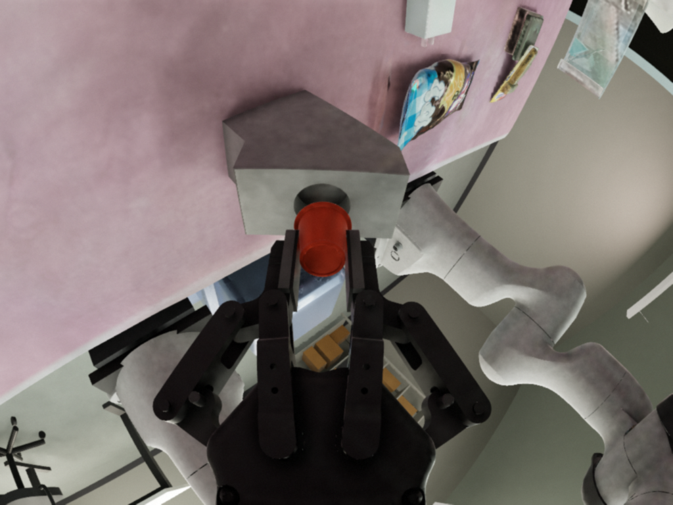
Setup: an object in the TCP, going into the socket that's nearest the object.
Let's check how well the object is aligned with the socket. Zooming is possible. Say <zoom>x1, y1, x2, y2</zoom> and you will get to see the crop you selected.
<zoom>240, 180, 370, 310</zoom>
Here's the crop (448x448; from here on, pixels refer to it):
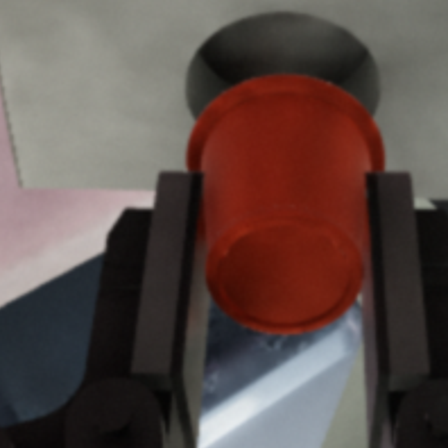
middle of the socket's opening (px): [282, 91]
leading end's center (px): [285, 158]
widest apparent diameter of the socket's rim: 196 px
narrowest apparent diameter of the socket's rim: 150 px
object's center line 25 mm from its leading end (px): [284, 261]
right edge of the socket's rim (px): [381, 93]
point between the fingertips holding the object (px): [285, 244]
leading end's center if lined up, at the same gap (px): [282, 157]
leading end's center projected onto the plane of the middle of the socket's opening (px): [286, 92]
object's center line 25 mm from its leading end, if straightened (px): [284, 283]
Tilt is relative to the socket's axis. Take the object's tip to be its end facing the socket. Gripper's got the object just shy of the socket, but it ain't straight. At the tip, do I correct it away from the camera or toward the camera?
Toward
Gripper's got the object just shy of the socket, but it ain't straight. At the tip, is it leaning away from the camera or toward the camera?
Away
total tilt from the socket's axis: 10°
